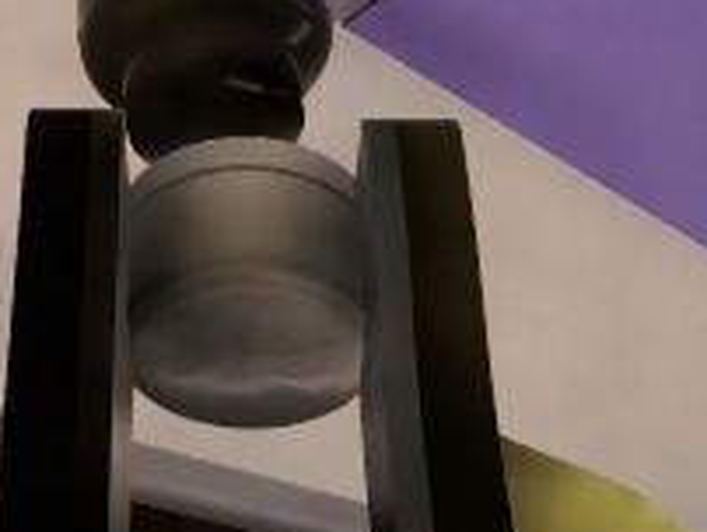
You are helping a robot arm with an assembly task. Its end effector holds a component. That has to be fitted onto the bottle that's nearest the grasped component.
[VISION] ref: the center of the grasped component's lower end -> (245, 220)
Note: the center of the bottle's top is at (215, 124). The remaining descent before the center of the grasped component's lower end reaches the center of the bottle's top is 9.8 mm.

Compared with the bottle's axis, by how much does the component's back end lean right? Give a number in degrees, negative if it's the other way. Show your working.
Leading end at (245, 220)
10 mm back along its center line: (247, 319)
If it were straight, that would be at (258, 325)
The difference has a component of 9.7 px left
At about 12.49 px/mm, that's 9.7 / 12.49 = 0.8 mm
Its back end leans asin(0.8 / 10) = 5° that way, so its leading end points right
=> -5

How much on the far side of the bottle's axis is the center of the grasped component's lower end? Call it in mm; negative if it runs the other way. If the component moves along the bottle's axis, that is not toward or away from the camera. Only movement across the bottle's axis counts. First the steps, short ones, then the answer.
Leading end at (245, 220), bottle at (215, 124)
Gap along the axis ≈ 9.8 mm
Pushed straight on, it lands at (233, 127)
Its miss has a component of 4.9 px farther from the camera
Scale that way ≈ 6.96 px/mm
Offset = 4.9 / 6.96 = 0.7 mm
=> 0.7

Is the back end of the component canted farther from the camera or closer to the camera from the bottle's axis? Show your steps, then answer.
If it were straight, the component would be seen about 56° from end-on
It's seen about 50° from end-on
Its back end leans 56 - 50 = 6° closer to the camera, so its leading end points farther from the camera
=> Closer
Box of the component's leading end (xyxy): [120, 133, 371, 298]
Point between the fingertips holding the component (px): (245, 181)
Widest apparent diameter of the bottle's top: 180 px
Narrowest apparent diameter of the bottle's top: 112 px
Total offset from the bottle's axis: 1.7 mm
